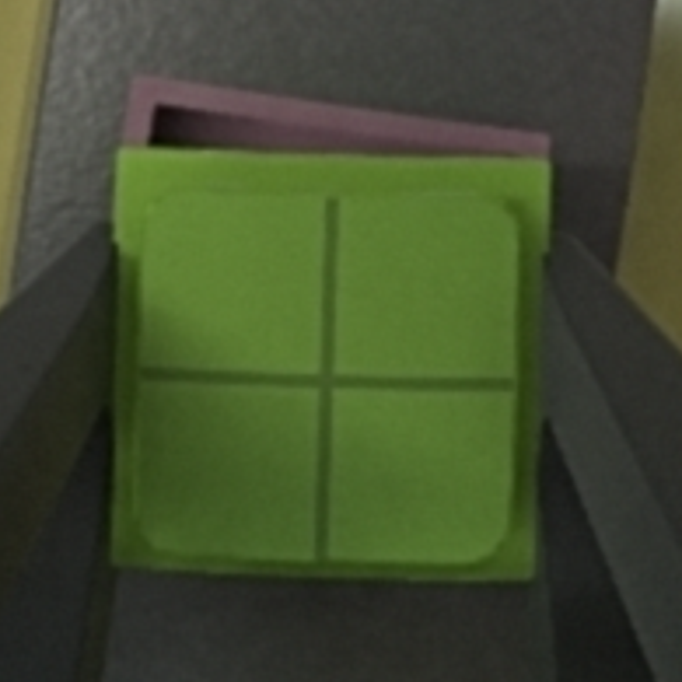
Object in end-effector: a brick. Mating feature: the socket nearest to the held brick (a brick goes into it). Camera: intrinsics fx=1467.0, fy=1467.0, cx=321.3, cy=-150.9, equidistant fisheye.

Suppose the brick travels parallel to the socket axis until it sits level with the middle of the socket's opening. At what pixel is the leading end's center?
x=312, y=322
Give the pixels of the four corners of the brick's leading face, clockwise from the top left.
x=151, y=147, x=520, y=158, x=508, y=518, x=140, y=506
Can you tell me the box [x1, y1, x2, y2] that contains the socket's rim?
[96, 101, 526, 514]
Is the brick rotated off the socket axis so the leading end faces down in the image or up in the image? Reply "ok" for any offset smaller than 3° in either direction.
Down
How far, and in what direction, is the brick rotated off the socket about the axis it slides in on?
7 degrees counterclockwise
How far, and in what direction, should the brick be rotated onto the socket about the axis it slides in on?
7 degrees clockwise
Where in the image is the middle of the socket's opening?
x=316, y=320
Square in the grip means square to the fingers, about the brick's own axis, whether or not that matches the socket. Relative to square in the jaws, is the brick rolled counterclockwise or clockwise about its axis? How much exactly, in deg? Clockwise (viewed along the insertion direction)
0°
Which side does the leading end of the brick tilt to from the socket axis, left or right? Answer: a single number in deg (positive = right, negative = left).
14
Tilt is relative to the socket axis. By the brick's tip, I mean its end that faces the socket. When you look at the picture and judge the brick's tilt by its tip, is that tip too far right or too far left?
The tip is too far right.
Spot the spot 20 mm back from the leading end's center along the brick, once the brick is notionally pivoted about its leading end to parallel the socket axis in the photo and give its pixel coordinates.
x=394, y=393
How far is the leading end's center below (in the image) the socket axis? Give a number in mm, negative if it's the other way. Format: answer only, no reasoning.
0
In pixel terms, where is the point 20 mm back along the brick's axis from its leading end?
x=326, y=372
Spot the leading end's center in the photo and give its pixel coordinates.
x=330, y=338
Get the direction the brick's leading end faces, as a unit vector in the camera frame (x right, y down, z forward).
[0.02, 0.20, 0.98]
